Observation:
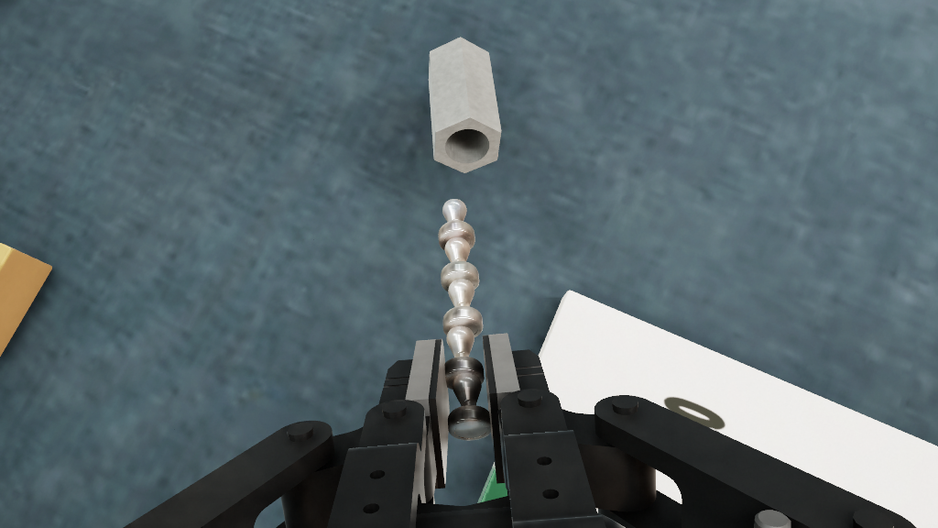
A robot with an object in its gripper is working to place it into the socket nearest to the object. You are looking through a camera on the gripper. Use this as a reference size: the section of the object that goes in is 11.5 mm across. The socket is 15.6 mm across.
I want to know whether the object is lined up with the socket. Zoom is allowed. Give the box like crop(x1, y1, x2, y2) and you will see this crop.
crop(350, 120, 570, 340)
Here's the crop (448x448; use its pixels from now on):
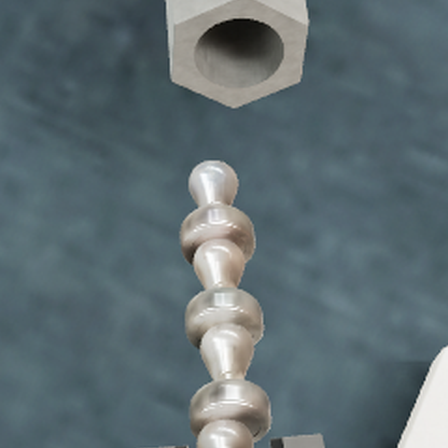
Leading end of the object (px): (212, 172)
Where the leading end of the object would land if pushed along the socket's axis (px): (202, 57)
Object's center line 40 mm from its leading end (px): (227, 379)
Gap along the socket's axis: 26.5 mm
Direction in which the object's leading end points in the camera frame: [-0.06, -0.78, 0.63]
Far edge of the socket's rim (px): (242, 87)
